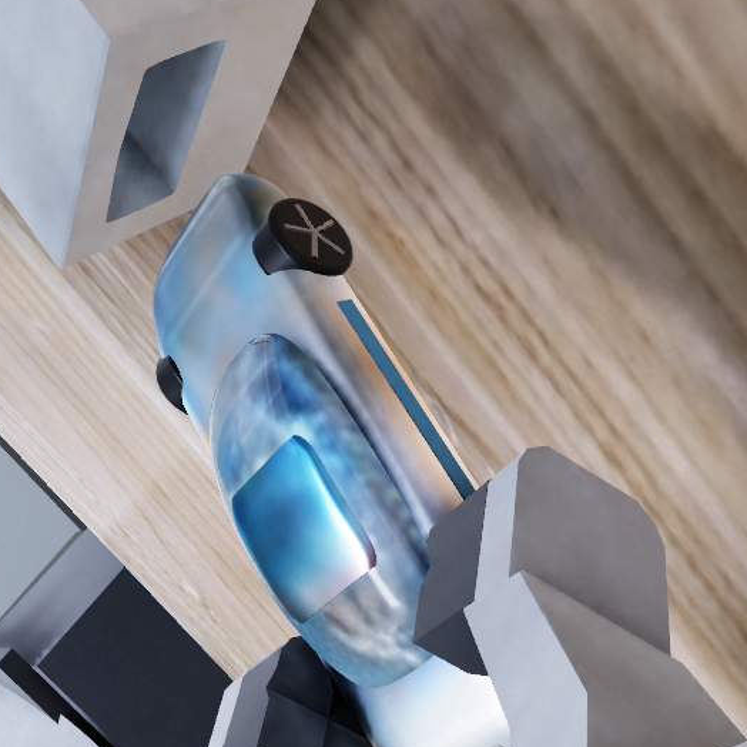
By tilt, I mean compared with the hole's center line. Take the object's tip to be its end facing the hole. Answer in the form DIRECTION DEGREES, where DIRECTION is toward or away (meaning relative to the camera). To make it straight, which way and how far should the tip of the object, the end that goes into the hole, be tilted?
toward 7
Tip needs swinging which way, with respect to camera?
Toward the camera.
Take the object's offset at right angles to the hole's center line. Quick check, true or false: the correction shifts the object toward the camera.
False
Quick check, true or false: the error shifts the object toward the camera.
True
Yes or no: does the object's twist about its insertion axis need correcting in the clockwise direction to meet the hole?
No
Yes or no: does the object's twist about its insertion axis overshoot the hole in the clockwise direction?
Yes
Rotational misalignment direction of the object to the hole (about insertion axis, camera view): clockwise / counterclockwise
clockwise
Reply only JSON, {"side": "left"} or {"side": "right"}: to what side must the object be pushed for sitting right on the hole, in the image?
{"side": "right"}
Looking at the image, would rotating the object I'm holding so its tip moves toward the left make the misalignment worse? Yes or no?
No
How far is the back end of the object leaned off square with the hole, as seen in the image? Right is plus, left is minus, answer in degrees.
-5°
